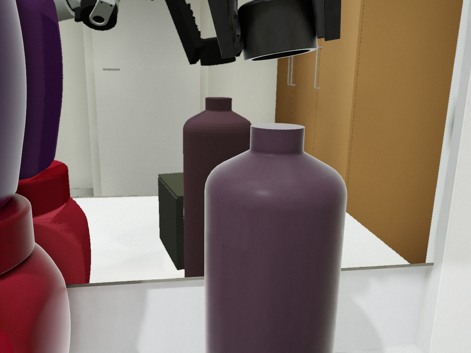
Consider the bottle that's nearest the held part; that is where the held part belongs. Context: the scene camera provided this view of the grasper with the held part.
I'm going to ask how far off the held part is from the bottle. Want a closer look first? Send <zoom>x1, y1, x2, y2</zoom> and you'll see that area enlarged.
<zoom>190, 0, 390, 200</zoom>
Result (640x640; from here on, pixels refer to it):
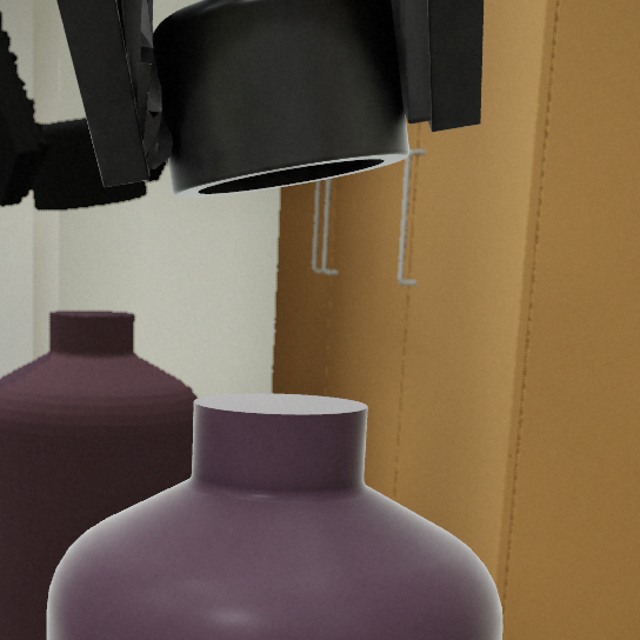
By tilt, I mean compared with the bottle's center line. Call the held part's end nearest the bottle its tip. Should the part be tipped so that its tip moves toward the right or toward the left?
Its tip should move toward the left.
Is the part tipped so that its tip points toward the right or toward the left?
Its tip points toward the right.
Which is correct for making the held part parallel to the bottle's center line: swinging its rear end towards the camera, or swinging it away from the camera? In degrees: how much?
Towards, 2.1°
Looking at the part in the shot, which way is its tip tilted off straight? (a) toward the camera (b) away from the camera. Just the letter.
a
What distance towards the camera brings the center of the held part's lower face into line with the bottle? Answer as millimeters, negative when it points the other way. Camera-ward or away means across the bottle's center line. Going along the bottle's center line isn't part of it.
-1.6
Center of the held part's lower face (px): [290, 177]
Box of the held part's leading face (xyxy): [173, 153, 410, 198]
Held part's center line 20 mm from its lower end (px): [271, 31]
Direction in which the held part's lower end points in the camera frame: [0.15, 0.97, 0.18]
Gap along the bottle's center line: 32.7 mm
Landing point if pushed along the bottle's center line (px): [280, 404]
